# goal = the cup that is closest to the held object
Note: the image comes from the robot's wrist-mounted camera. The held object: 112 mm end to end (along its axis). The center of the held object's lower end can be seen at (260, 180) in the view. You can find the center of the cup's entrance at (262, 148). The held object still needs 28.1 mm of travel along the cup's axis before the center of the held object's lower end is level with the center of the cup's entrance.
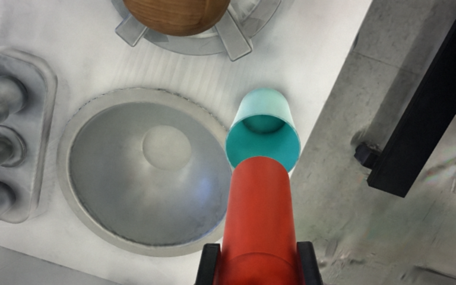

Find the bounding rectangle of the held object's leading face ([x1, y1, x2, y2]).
[231, 155, 289, 204]
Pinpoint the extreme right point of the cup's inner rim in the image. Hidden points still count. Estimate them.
(299, 150)
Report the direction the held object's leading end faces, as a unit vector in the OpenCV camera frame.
[0.07, -0.45, 0.89]
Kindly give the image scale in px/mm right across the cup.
1.6
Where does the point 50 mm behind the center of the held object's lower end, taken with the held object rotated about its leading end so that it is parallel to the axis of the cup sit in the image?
(257, 232)
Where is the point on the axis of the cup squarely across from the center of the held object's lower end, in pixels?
(261, 169)
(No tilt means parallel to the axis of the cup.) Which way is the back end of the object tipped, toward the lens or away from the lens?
Away from the lens
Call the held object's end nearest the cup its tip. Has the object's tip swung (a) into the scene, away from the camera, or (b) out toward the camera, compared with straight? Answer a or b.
b
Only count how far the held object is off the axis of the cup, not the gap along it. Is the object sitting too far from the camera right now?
Yes
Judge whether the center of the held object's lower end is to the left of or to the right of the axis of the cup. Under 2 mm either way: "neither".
neither
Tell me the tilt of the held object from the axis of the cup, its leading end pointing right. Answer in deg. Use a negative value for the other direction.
-1
